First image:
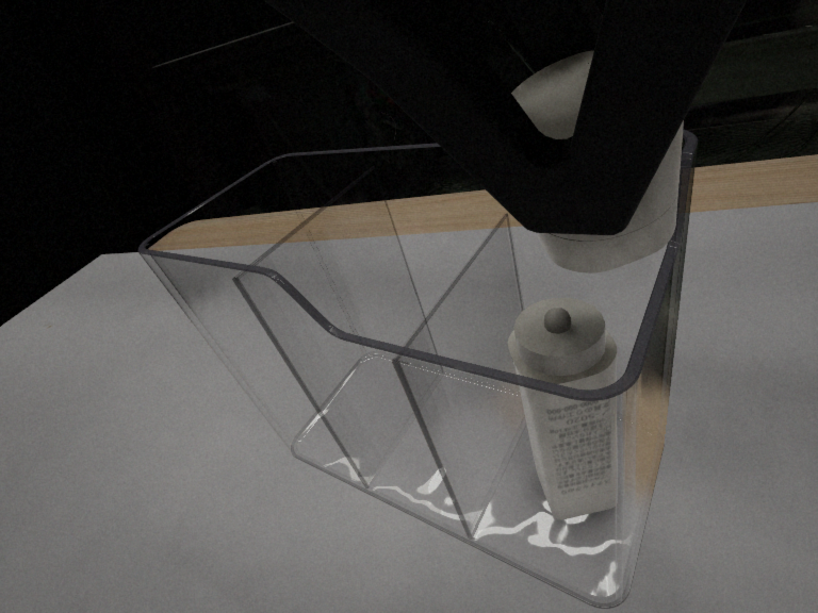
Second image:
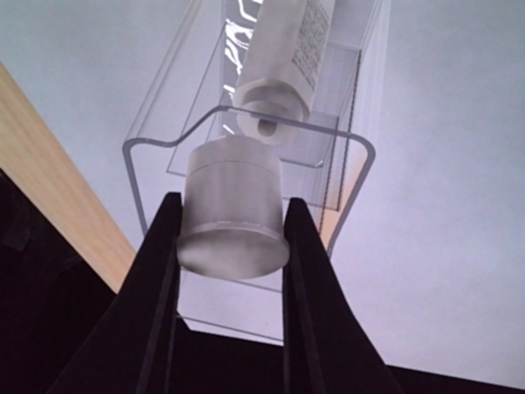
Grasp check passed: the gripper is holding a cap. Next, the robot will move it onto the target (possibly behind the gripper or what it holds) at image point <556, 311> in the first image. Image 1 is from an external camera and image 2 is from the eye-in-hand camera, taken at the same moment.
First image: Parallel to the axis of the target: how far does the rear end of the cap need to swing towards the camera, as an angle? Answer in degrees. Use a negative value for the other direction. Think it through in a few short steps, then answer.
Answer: Leading end at [601, 224]
10 mm back along its center line: [597, 181]
If it were straight, that would be at [599, 174]
The difference has a component of 5.3 px towards the camera
At about 2.57 px/mm, that's 5.3 / 2.57 = 2.1 mm
Its rear end leans asin(2.1 / 10) = 12° that way, so its leading end points away from the camera
Answer: -12
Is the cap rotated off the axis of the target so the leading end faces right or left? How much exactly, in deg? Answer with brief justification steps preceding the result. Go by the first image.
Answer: Leading end at [601, 224]
10 mm back along its center line: [597, 181]
If it were straight, that would be at [599, 174]
The difference has a component of 3.2 px left
At about 6.34 px/mm, that's 3.2 / 6.34 = 0.5 mm
Its rear end leans asin(0.5 / 10) = 3° that way, so its leading end points right
Answer: Right, 3 deg
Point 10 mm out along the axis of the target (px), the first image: [552, 274]
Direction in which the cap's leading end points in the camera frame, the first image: [0.36, 0.61, 0.71]
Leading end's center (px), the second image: [234, 164]
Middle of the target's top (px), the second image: [265, 133]
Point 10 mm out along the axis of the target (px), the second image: [257, 160]
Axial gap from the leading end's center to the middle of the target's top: 19.1 mm
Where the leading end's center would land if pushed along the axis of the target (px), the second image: [251, 111]
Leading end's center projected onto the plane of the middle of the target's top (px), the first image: [603, 303]
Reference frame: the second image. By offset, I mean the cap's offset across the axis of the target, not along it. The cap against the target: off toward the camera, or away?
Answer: toward the camera
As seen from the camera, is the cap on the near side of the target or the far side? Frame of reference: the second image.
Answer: near
